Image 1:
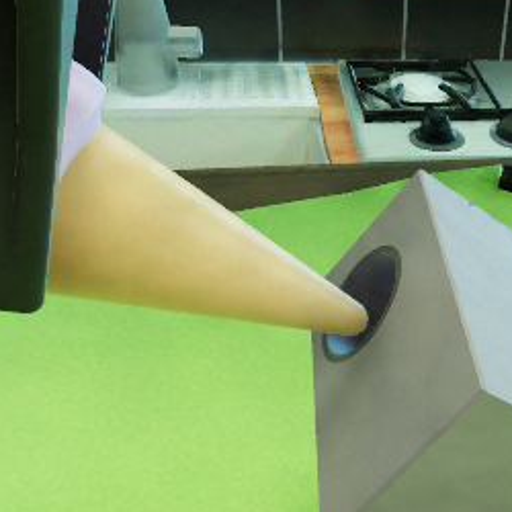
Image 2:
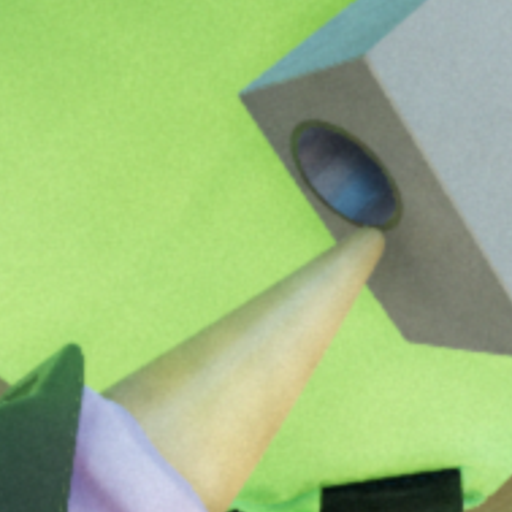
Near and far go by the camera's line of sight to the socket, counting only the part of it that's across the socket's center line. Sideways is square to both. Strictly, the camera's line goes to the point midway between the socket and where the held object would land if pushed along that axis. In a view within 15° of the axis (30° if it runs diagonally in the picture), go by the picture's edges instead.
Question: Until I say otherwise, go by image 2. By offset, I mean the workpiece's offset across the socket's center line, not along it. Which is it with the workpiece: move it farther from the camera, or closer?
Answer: Move it closer to the camera, 2.2 mm.
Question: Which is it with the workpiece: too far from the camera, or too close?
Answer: Too far from the camera, 2.2 mm.
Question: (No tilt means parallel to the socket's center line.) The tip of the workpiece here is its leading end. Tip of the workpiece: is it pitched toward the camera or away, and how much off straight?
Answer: Toward, 6°
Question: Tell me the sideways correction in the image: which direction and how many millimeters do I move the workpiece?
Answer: Left, 11.3 mm
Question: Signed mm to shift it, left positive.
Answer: 11.3 mm
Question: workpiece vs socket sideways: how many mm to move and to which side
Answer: 11.3 mm, left
